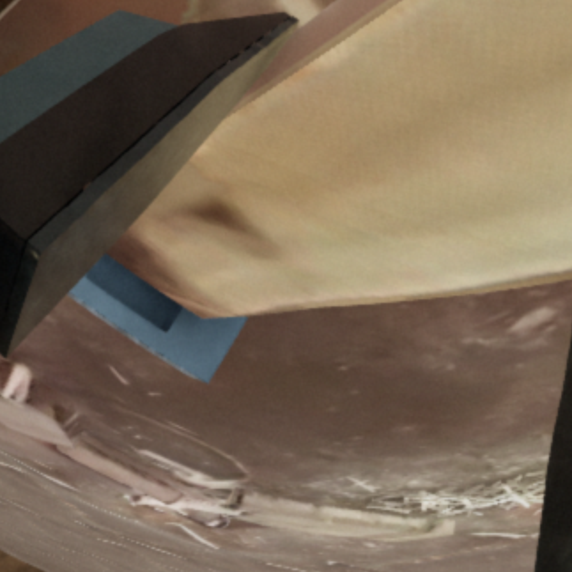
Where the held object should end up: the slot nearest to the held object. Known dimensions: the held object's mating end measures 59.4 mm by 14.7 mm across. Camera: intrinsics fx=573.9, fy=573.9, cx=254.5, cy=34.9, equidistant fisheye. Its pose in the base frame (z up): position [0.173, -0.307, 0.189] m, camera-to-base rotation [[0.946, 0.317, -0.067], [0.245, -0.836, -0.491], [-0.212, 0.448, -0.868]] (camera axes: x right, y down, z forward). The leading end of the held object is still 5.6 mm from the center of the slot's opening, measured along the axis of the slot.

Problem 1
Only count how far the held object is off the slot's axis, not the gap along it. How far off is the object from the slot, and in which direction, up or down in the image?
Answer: 4.0 mm up
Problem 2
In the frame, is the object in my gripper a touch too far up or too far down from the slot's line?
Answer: up
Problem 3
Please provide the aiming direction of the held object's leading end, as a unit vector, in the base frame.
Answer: [-0.36, -0.85, -0.39]
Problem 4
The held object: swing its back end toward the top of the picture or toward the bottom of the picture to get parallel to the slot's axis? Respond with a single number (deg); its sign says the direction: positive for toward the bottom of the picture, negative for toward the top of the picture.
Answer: 1
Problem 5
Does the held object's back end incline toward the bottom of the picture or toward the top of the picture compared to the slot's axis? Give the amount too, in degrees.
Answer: 1° up
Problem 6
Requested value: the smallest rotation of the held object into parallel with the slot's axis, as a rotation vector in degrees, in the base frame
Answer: [2, -2, 2]
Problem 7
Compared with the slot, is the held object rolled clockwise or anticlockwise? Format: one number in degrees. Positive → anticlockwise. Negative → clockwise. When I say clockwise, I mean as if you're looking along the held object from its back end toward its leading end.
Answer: 1
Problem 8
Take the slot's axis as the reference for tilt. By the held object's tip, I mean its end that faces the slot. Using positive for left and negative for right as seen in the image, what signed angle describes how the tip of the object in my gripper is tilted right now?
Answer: 4°
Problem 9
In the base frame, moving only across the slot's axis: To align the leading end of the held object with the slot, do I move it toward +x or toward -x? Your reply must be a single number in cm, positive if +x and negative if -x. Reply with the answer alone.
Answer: -0.98
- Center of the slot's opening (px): (111, 270)
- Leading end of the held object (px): (147, 261)
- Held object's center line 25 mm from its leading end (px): (170, 256)
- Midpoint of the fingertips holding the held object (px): (457, 148)
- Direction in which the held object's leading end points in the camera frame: [-0.46, 0.42, 0.78]
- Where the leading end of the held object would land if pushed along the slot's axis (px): (144, 262)
